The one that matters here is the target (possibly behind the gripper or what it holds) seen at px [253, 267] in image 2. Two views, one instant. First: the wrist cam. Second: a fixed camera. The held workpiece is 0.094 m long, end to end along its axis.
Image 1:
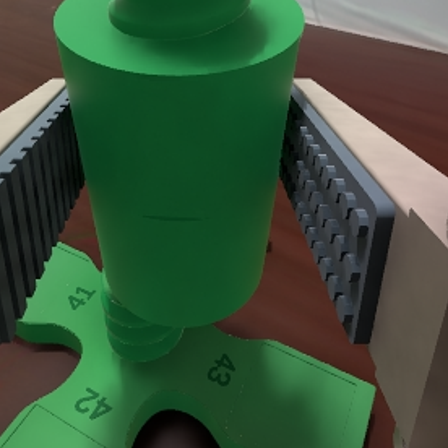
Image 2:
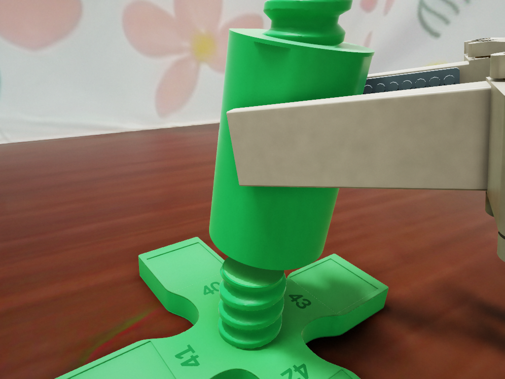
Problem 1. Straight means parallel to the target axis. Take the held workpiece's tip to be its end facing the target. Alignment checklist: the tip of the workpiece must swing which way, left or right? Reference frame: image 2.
right

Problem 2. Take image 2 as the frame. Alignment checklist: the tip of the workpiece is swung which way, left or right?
left

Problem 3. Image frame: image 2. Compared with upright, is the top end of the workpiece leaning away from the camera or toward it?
toward

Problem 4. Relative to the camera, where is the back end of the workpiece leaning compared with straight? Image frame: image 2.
Toward the camera

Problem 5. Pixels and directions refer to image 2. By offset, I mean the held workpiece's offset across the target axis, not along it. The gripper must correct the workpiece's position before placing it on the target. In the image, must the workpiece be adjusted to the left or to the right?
To the left

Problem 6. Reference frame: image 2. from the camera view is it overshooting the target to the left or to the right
to the right

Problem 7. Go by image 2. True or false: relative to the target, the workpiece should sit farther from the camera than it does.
False

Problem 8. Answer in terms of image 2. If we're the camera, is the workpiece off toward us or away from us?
away from us
